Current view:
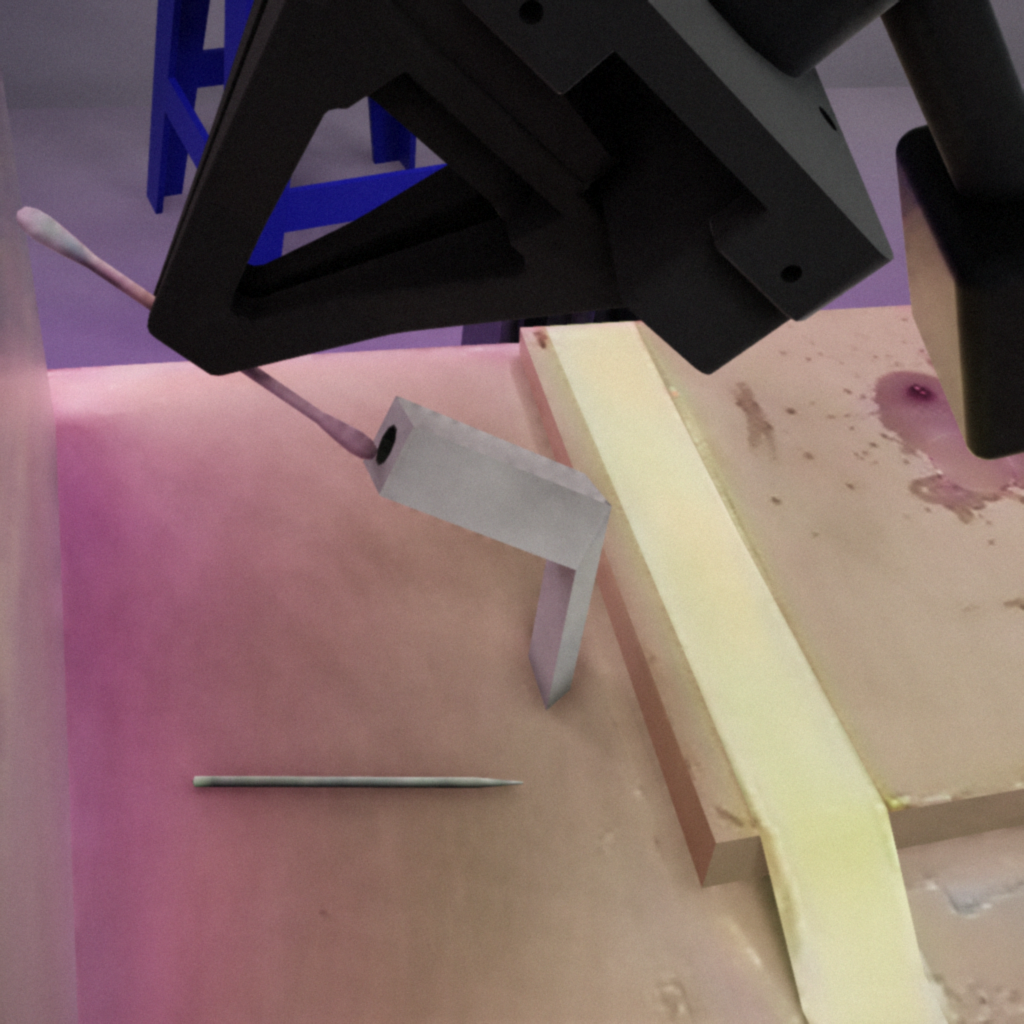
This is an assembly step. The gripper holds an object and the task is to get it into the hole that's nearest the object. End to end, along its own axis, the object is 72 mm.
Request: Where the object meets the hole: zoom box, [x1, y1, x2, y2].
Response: [210, 340, 480, 610]
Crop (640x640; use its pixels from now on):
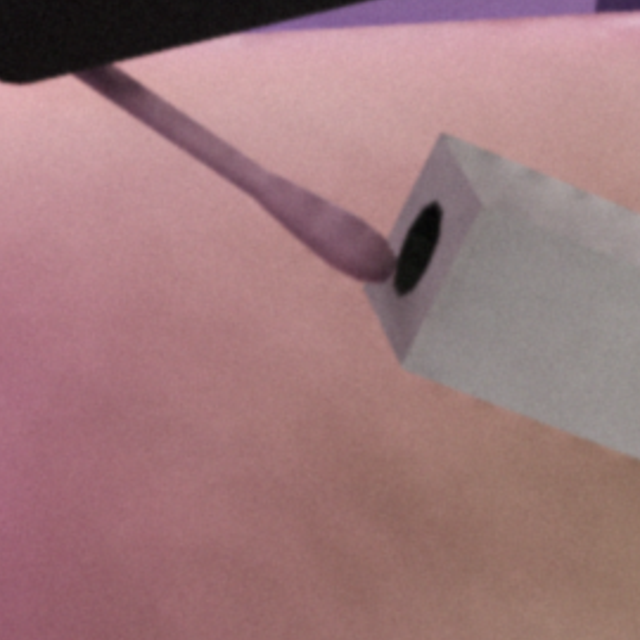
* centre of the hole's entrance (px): (417, 248)
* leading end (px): (391, 273)
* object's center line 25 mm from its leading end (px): (132, 94)
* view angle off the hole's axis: 71.0°
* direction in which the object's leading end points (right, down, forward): [0.68, 0.48, 0.55]

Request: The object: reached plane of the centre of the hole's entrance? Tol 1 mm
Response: yes
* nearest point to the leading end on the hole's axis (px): (411, 246)

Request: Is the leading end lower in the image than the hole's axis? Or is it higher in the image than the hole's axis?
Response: lower

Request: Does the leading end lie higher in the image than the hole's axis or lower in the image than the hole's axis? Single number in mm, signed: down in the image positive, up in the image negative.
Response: 2.5

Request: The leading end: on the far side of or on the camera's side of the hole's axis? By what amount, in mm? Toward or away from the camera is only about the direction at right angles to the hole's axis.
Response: far side, 2.0 mm

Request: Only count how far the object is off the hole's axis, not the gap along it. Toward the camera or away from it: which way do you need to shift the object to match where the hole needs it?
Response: Toward

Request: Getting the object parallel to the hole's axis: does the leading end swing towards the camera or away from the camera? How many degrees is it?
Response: towards, 9.7°

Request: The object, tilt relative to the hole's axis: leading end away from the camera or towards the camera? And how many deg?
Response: away, 9.7°
